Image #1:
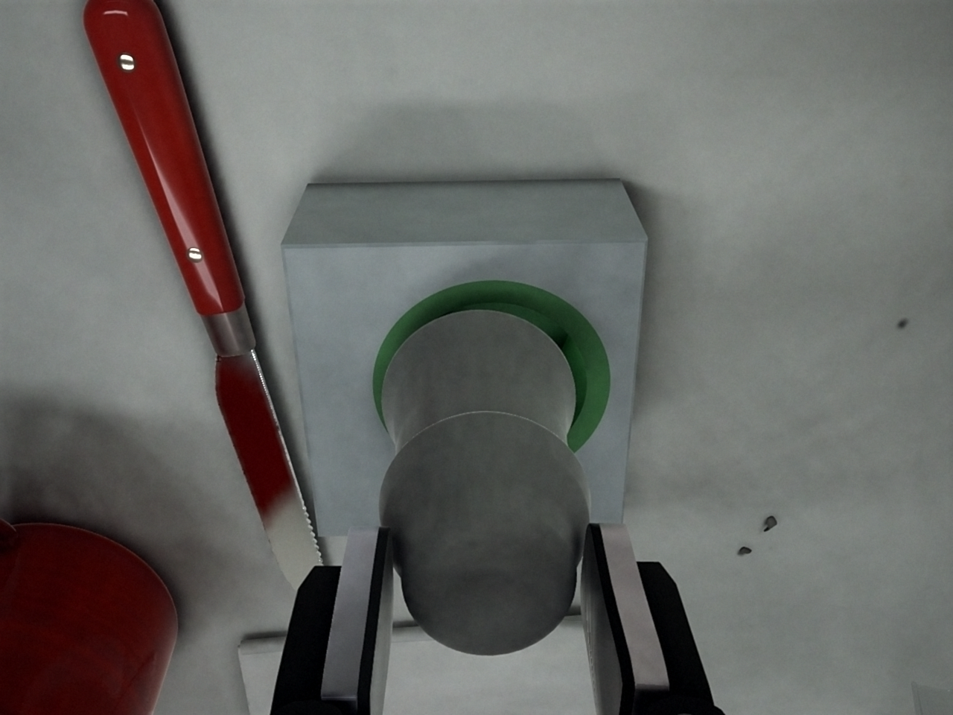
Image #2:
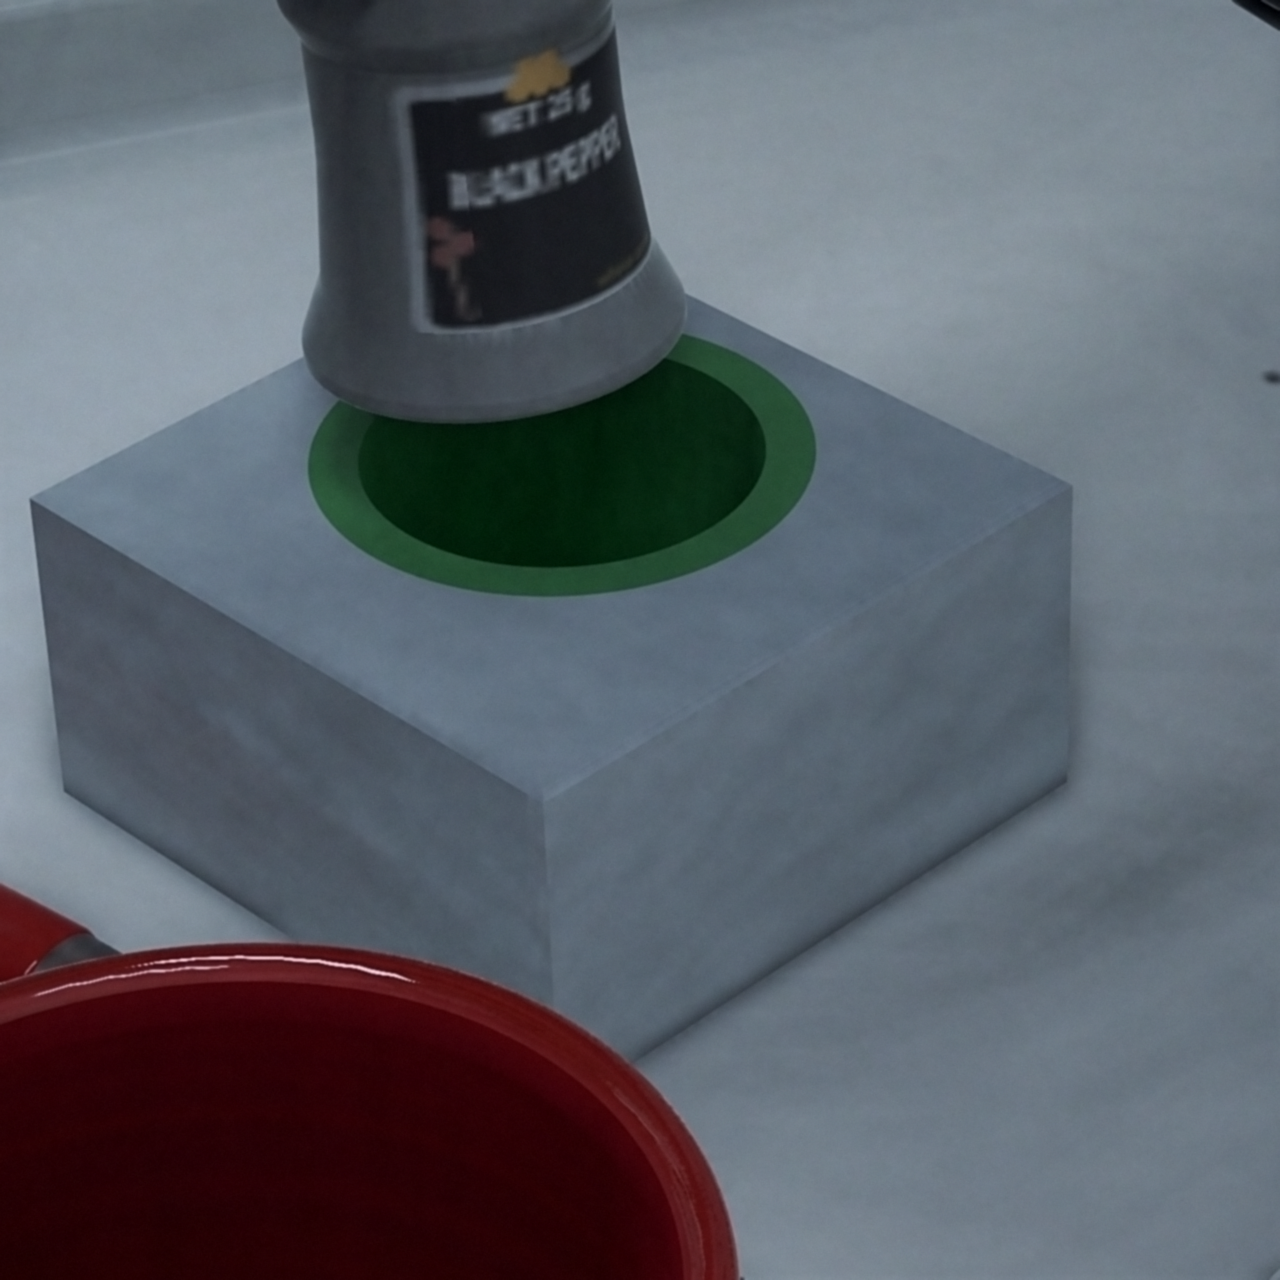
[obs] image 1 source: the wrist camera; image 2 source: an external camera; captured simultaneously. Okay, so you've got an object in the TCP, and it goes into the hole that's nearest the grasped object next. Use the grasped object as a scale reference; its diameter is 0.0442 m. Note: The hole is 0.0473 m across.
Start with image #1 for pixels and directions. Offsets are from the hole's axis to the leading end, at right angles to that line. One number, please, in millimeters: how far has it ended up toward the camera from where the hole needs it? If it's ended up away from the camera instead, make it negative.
+6.7 mm
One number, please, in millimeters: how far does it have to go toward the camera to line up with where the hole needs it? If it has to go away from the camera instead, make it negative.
-6.7 mm
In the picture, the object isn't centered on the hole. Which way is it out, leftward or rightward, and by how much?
Leftward, 3.2 mm
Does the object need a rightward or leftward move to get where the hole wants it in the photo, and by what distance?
Rightward, 3.2 mm
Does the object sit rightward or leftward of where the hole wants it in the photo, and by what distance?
Leftward, 3.2 mm
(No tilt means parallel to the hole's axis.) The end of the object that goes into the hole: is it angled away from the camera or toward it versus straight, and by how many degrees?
Away from the camera, 6°
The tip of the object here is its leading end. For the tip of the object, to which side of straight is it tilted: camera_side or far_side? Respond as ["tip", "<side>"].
["tip", "far_side"]
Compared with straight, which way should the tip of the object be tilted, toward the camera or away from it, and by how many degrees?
Toward the camera, 6°
